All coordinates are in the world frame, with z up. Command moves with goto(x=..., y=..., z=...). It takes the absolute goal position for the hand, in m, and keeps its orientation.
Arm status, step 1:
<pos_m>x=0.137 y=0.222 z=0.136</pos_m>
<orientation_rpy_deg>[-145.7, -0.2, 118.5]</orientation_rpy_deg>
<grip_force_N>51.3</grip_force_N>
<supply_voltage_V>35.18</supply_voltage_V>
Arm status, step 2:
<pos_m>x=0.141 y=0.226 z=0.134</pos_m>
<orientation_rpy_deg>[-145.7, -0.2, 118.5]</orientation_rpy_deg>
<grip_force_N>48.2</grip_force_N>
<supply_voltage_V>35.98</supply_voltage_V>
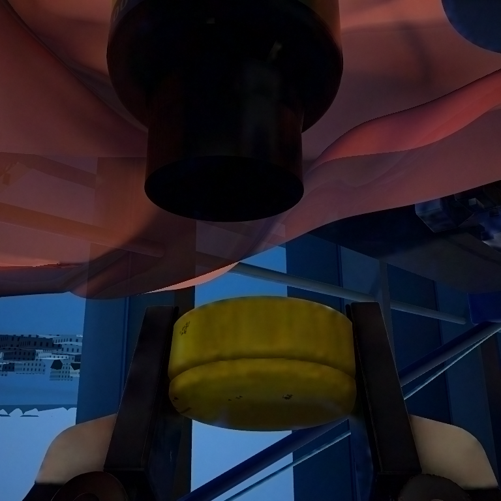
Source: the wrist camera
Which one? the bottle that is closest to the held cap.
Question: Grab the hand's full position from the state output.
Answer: x=0.141 y=0.226 z=0.134

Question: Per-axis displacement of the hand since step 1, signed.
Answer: x=0.004 y=0.004 z=-0.002
